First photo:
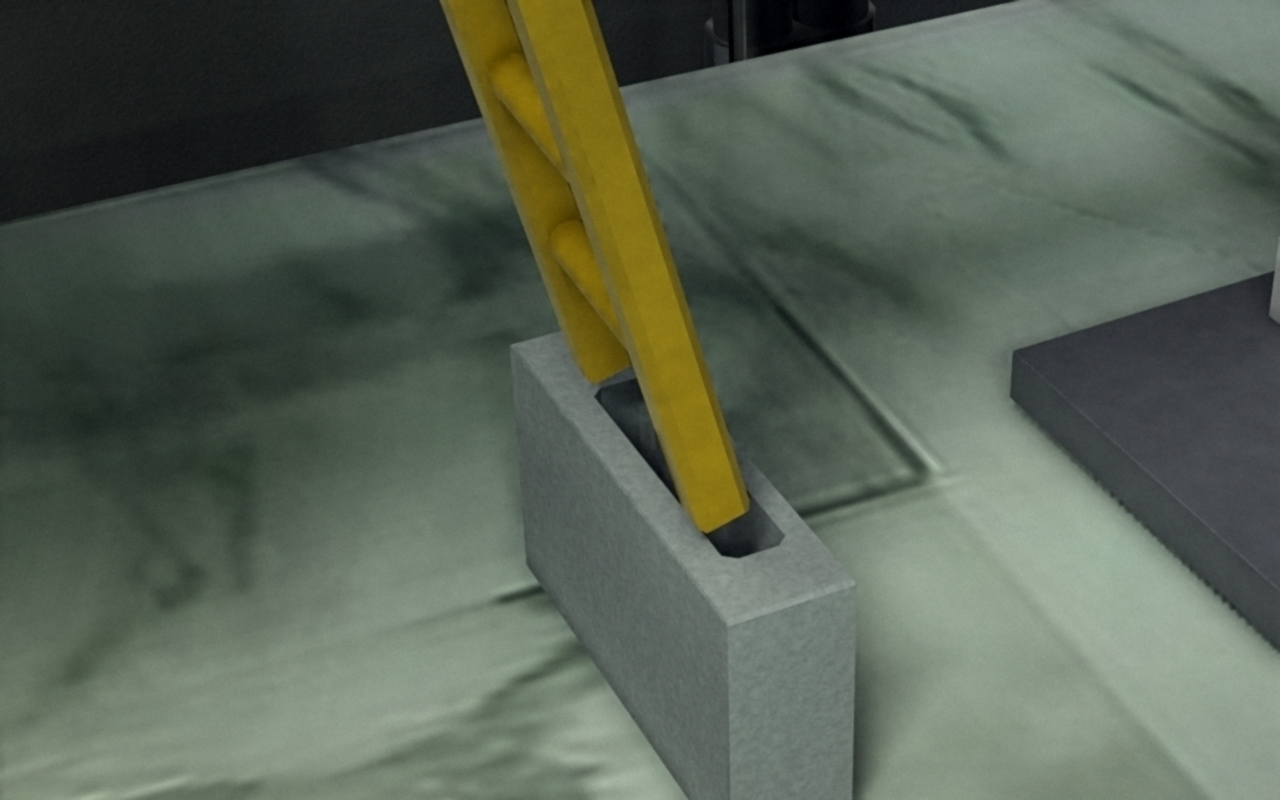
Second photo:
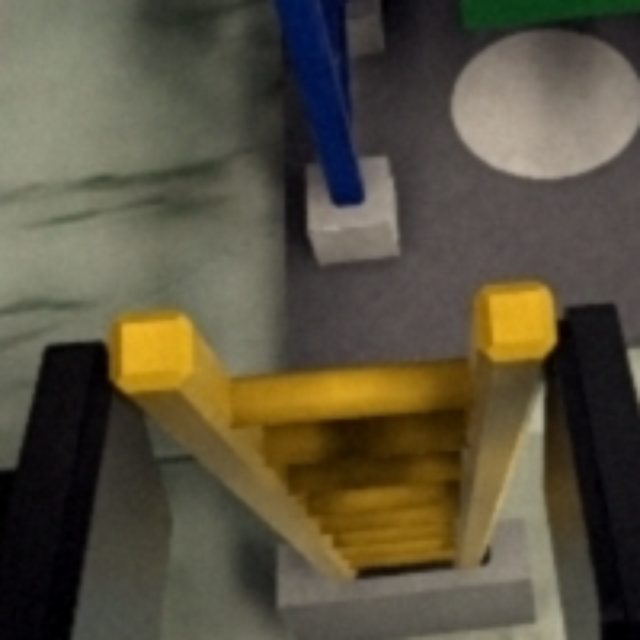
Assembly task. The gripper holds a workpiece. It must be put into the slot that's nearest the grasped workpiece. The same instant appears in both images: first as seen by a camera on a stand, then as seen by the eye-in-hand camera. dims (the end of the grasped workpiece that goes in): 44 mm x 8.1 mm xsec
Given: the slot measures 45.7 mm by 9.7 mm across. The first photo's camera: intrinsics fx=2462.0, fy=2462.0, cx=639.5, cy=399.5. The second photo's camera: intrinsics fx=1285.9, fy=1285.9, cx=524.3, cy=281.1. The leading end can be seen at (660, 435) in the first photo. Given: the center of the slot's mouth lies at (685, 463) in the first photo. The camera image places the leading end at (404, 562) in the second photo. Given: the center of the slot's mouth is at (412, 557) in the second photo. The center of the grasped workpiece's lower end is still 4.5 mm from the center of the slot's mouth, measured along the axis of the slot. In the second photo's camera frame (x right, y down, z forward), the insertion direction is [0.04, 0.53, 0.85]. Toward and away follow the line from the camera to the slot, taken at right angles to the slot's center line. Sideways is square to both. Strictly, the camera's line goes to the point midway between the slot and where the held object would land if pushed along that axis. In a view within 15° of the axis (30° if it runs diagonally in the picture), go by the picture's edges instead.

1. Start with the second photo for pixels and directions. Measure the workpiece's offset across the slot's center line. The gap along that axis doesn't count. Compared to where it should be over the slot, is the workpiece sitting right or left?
left
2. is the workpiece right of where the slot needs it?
no
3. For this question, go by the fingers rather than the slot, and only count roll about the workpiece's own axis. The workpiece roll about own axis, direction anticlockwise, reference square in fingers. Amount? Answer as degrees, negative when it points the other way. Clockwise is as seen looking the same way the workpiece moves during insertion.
0
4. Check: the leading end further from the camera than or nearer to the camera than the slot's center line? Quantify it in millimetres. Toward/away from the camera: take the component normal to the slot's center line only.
Nearer, 2.3 mm
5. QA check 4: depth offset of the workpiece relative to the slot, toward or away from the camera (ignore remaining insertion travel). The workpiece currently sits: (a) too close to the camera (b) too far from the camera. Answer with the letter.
a
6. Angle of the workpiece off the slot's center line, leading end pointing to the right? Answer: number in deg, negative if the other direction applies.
0
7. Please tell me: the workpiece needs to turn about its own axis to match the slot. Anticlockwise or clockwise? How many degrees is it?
0°
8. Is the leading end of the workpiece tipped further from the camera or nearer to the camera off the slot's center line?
Further
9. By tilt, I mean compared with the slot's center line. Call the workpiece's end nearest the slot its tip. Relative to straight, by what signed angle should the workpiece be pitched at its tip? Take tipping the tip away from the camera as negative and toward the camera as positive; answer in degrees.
+16°
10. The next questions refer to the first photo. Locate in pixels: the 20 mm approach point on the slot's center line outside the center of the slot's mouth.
(682, 345)
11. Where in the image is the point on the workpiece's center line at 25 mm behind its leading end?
(617, 309)
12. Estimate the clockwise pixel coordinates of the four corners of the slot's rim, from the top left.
(589, 391), (649, 374), (790, 541), (726, 562)
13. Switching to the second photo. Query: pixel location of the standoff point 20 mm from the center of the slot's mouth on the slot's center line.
(404, 533)
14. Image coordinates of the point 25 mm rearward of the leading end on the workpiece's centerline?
(402, 554)
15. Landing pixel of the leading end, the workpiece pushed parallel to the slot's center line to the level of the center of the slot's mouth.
(406, 567)
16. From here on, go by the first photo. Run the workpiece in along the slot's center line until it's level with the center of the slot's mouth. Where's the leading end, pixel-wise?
(661, 461)
